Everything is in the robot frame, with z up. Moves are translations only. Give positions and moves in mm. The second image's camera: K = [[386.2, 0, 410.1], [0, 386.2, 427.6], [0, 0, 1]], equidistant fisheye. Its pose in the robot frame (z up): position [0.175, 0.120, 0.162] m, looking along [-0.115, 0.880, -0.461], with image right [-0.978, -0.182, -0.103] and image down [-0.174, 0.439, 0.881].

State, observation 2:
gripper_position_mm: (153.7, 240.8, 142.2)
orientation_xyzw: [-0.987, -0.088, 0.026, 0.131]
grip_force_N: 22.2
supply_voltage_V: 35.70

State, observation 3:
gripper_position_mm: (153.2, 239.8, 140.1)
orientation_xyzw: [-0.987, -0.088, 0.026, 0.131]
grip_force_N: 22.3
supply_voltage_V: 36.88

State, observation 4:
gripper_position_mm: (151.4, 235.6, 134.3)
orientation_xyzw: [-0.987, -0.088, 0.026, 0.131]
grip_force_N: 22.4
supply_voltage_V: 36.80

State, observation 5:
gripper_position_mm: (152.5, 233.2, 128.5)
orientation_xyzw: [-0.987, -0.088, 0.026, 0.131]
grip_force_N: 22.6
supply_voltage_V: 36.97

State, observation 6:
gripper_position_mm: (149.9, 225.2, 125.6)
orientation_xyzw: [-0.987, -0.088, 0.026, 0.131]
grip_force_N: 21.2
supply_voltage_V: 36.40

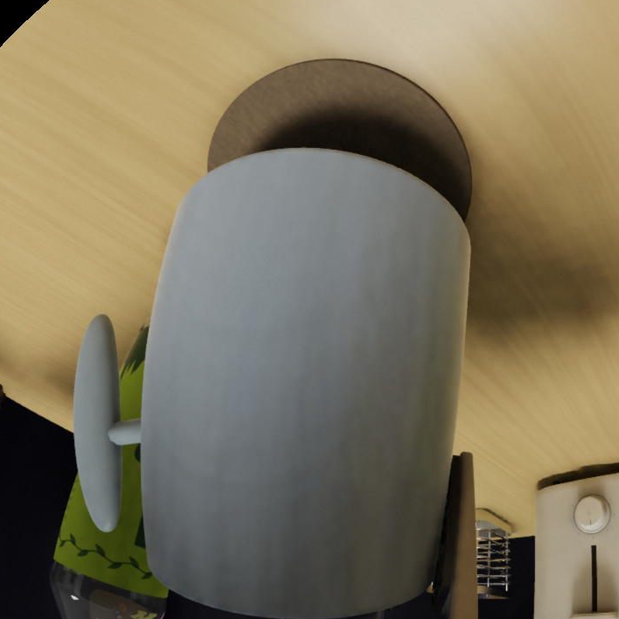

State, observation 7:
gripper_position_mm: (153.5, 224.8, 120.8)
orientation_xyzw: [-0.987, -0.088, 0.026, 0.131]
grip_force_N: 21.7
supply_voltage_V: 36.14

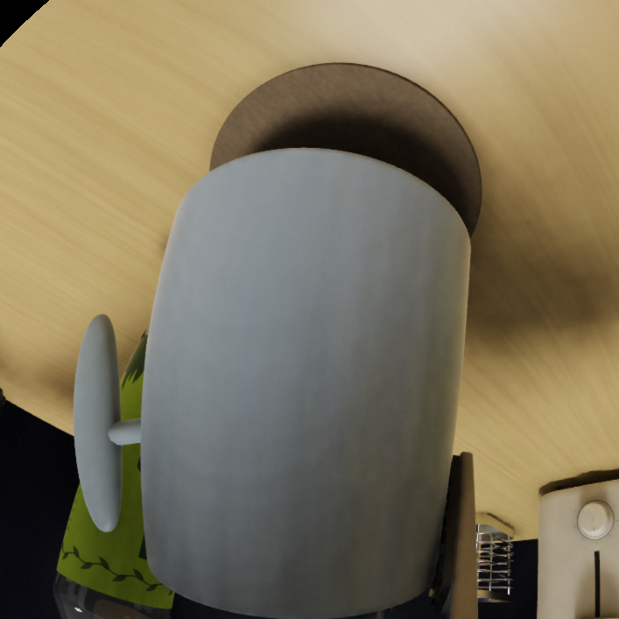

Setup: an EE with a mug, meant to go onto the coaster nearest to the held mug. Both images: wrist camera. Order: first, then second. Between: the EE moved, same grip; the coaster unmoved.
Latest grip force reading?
21.7 N
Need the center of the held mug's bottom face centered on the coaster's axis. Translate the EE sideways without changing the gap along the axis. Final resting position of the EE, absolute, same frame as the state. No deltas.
(155.4, 224.0, 120.8)
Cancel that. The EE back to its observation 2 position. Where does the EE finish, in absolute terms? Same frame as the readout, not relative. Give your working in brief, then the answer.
Now at (153.5, 224.8, 120.8)
Move by (0.2, 16.0, 21.4)
x: 153.5 + 0.2 = 153.7
y: 224.8 + 16.0 = 240.8
z: 120.8 + 21.4 = 142.2
Answer: (153.7, 240.8, 142.2)
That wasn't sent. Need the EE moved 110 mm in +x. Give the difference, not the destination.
(110.0, 0.0, 0.0)
